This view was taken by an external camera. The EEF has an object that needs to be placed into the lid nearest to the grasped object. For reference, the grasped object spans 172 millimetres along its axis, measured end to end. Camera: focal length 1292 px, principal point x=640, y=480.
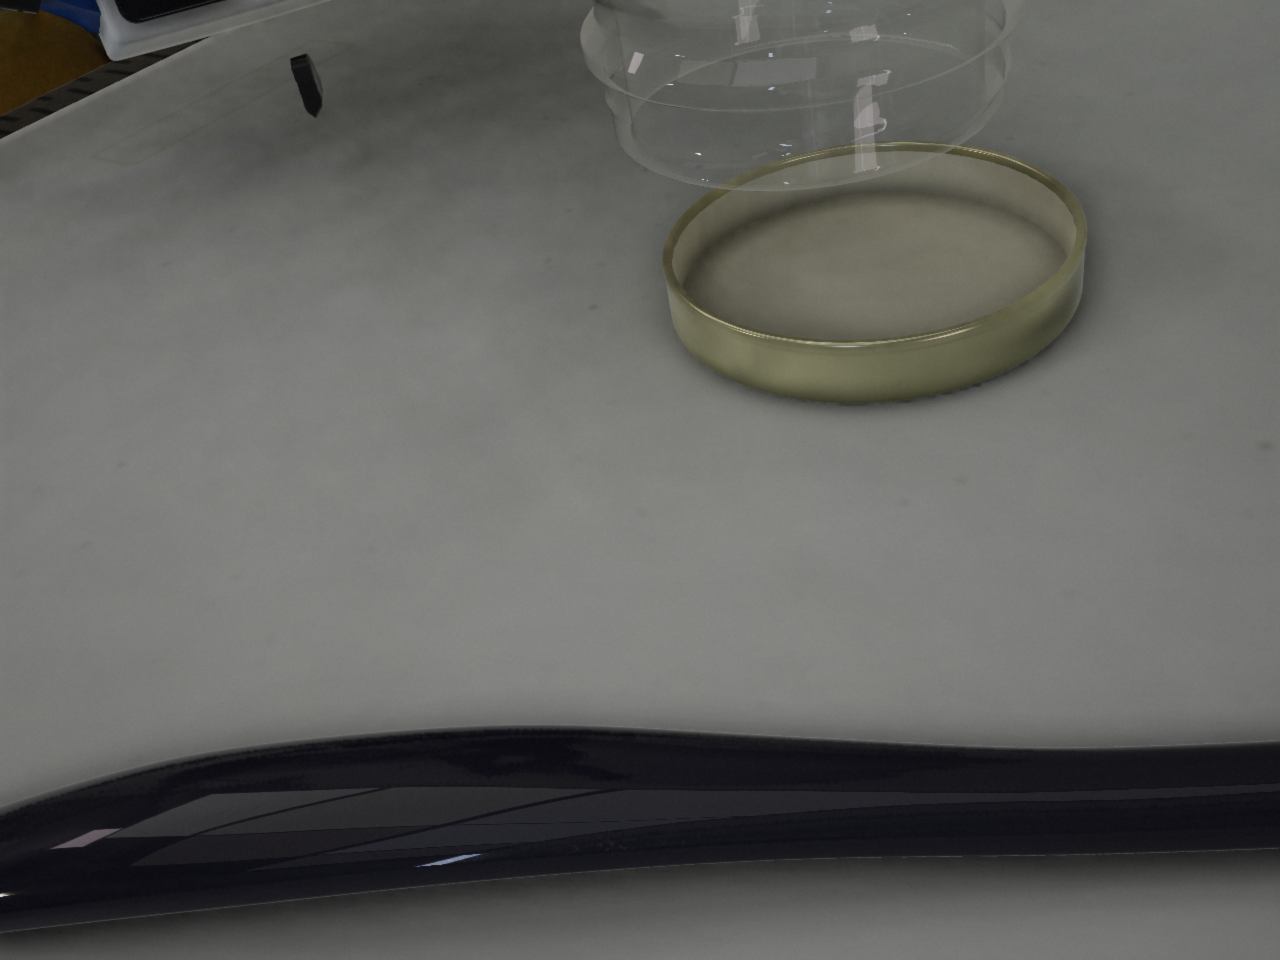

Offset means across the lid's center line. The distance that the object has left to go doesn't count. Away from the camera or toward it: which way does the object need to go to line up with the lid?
toward

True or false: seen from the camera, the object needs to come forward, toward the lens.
True

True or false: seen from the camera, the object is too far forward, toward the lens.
False

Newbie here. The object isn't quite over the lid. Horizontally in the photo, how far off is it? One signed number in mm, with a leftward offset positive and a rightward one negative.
+8.4 mm

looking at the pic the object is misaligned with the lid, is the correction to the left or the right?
to the right
